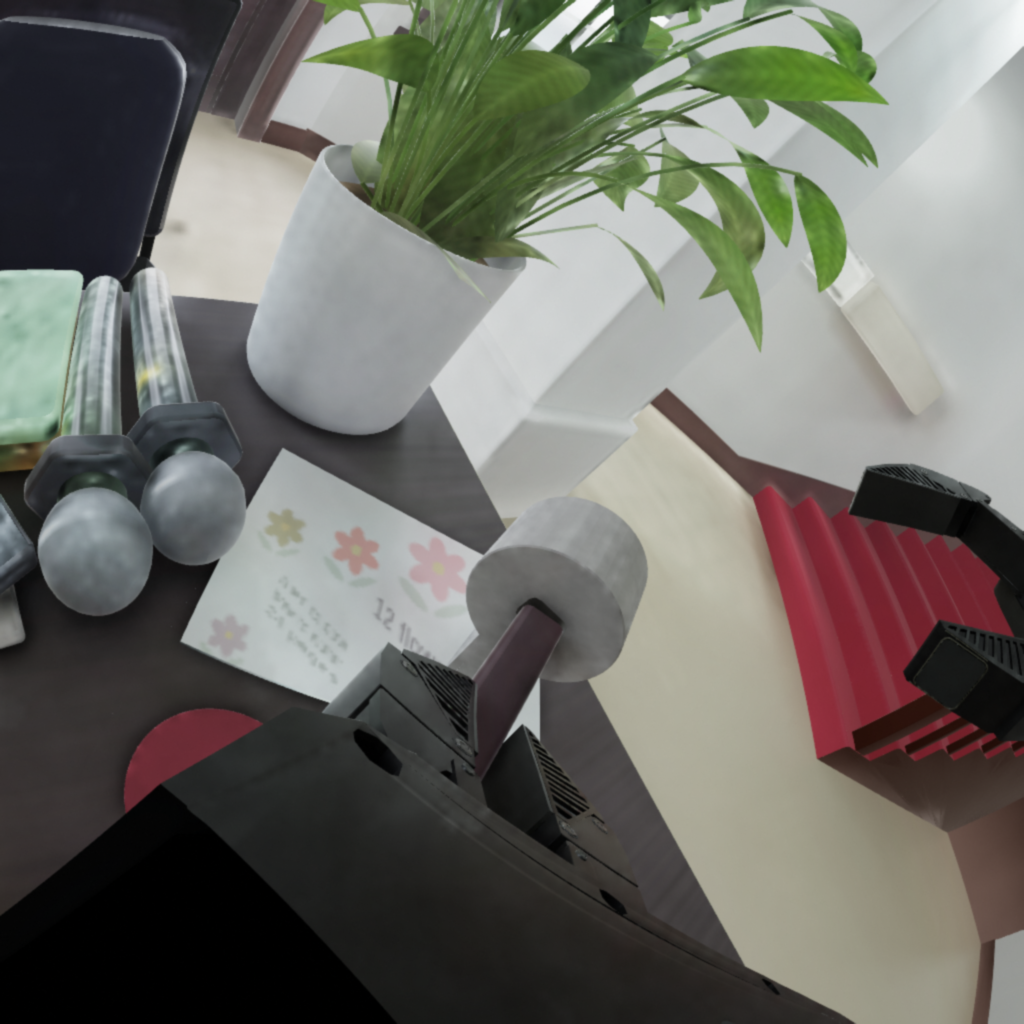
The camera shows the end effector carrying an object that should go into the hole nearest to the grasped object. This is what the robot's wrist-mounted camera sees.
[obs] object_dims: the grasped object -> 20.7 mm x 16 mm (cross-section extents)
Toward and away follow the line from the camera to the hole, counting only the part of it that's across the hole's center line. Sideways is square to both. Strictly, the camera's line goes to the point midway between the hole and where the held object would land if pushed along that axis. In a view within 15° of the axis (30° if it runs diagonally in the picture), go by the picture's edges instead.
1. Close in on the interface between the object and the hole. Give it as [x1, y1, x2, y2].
[400, 530, 640, 770]
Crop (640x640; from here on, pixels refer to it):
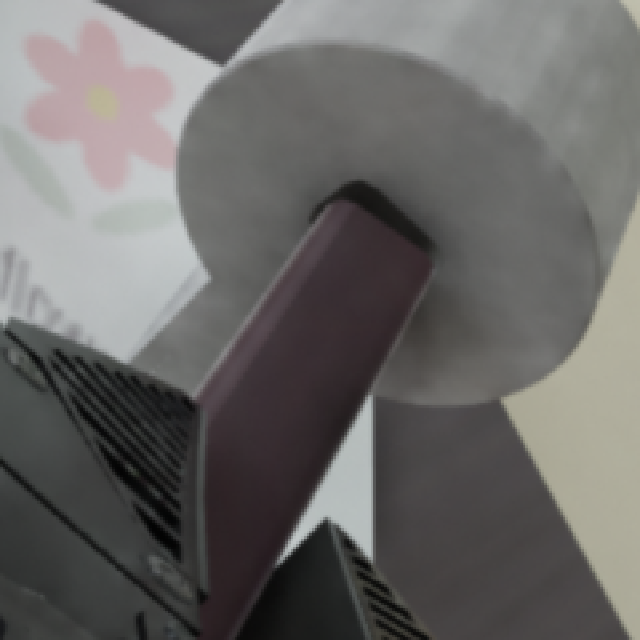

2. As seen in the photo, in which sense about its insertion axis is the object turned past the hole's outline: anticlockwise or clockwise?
anticlockwise

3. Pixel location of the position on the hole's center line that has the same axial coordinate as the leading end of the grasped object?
(363, 260)

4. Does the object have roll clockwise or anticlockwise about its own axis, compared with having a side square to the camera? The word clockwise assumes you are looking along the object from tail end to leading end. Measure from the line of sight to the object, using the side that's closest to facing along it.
clockwise

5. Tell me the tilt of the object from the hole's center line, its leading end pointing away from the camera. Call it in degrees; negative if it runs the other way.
7

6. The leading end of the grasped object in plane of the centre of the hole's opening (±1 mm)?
no

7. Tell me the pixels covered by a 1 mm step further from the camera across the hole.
4.3

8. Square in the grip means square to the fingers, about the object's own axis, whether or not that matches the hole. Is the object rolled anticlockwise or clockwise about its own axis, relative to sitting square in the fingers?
anticlockwise

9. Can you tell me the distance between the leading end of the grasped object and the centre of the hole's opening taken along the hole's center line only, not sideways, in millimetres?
5.6 mm

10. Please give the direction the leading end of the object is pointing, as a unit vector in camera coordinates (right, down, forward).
[0.36, -0.34, 0.87]

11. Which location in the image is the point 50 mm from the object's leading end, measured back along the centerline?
(248, 449)

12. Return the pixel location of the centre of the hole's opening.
(376, 240)

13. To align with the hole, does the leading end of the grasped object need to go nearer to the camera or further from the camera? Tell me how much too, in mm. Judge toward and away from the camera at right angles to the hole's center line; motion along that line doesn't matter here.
further, 0.8 mm

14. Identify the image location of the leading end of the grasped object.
(366, 258)

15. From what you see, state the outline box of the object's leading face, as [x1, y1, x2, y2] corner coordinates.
[301, 199, 434, 315]

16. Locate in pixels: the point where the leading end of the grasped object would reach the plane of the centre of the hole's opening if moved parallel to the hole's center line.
(379, 238)

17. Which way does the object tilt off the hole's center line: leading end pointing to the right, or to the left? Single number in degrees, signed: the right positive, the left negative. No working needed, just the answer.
0

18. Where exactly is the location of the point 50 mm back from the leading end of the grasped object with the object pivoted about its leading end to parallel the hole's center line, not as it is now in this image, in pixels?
(231, 471)

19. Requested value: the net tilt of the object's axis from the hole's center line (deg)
7 degrees
